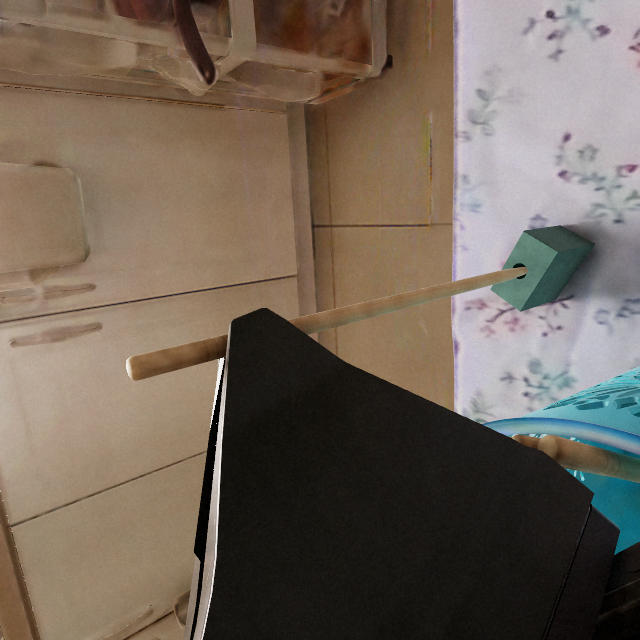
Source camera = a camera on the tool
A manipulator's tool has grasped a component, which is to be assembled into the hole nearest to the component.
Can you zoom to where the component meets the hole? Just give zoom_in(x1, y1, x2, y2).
zoom_in(450, 210, 550, 310)
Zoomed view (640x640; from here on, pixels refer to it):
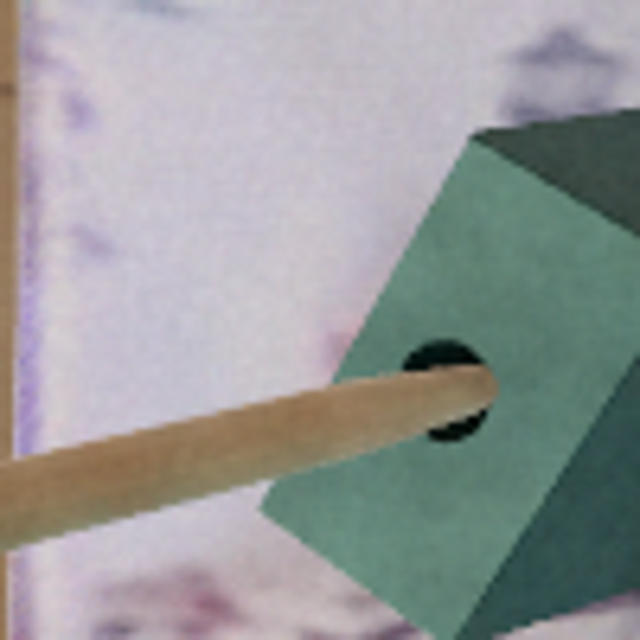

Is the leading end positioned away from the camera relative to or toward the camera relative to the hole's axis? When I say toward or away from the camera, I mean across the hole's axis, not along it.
Toward

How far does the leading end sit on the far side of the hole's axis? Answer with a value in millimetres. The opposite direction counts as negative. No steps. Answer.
-6.3

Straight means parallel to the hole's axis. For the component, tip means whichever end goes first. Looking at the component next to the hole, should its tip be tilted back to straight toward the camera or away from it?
Its tip should be tilted back toward the camera.

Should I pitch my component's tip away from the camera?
No.

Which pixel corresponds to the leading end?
x=479, y=386

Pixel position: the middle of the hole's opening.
x=443, y=391

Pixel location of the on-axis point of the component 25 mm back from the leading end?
x=319, y=427

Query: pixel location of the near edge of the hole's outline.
x=492, y=379

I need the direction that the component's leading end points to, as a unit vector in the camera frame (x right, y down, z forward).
[0.75, -0.19, 0.63]

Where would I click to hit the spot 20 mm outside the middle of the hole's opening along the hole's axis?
x=302, y=425

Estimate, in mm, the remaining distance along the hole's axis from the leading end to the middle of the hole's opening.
5.8 mm

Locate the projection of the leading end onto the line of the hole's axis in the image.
x=404, y=401

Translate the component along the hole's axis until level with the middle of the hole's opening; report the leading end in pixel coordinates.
x=518, y=377

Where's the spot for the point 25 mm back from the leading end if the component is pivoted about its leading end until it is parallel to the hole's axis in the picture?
x=296, y=431
